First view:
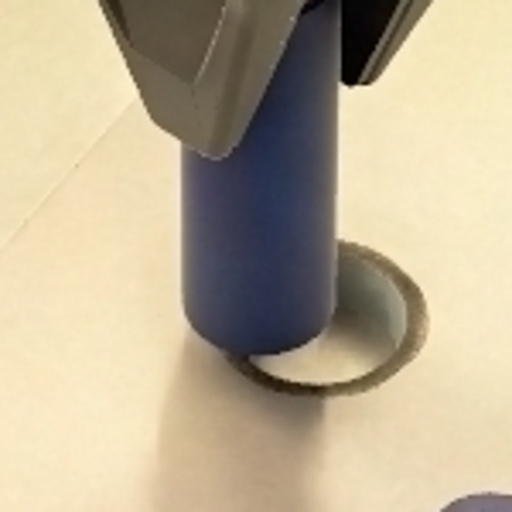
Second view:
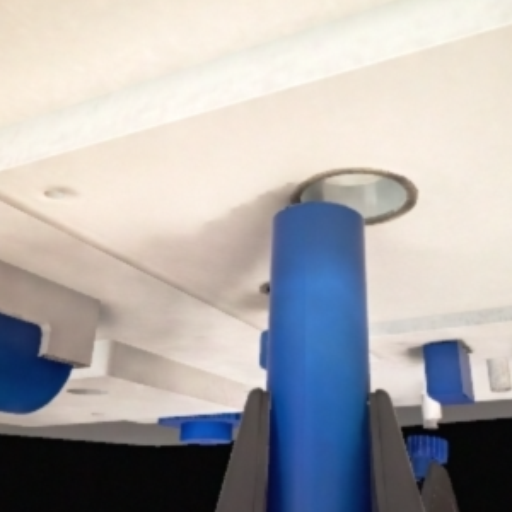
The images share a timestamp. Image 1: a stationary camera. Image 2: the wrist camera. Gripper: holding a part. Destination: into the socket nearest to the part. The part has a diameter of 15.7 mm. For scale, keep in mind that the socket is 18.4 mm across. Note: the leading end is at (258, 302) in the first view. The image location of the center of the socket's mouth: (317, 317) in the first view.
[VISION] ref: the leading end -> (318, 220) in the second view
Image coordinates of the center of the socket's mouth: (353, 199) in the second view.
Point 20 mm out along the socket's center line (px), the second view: (357, 310)
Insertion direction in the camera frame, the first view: [-0.07, 0.62, 0.78]
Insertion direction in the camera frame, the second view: [0.00, -0.90, 0.43]
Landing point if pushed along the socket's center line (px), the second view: (317, 195)
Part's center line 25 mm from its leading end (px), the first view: (259, 133)
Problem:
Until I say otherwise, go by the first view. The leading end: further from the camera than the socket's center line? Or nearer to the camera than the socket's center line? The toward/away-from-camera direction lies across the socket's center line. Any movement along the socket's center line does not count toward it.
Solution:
Nearer
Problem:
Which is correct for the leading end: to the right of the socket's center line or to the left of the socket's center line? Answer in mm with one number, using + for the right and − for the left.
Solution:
-6.0
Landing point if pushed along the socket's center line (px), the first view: (258, 333)
